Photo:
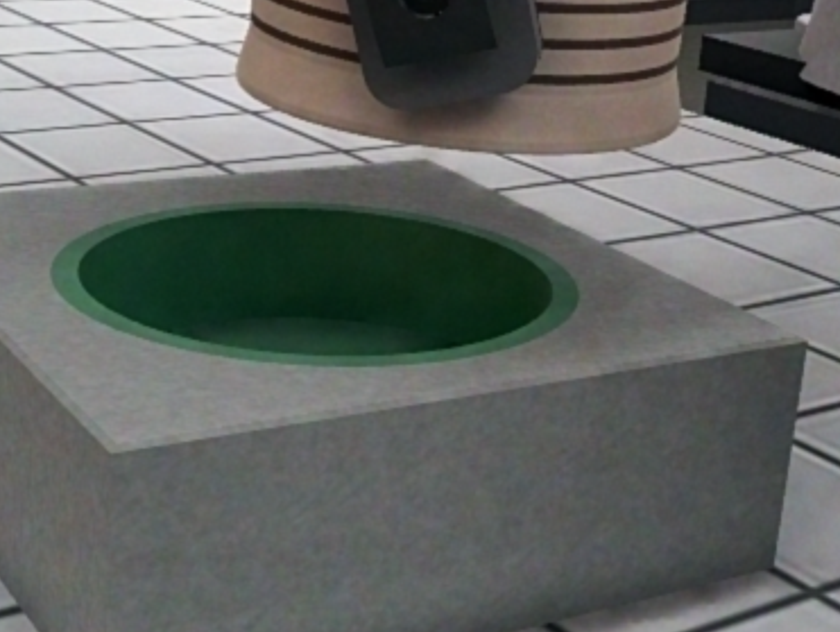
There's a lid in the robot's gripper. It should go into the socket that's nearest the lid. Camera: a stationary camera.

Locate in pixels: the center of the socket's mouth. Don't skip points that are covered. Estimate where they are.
[318, 273]

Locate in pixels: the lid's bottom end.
[458, 96]

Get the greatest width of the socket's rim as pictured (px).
472 px

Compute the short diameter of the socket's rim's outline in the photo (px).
146 px

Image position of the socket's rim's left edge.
[81, 258]

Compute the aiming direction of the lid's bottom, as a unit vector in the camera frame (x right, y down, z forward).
[-0.10, 0.92, 0.37]

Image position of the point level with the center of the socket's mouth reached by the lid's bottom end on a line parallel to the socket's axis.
[447, 247]

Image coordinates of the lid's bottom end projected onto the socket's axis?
[325, 112]

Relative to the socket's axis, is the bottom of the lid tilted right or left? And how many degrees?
Left, 2°

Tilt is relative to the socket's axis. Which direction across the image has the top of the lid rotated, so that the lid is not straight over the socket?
Right

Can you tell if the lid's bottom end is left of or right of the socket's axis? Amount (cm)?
Right, 1.86 cm

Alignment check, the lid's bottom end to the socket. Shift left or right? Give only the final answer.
Left

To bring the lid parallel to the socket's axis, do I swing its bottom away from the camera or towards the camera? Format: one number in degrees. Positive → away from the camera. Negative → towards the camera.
-1

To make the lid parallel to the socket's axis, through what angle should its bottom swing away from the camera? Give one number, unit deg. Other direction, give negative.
-1

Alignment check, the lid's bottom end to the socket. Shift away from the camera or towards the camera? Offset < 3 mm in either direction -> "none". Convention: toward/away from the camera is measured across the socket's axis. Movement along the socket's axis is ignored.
Towards
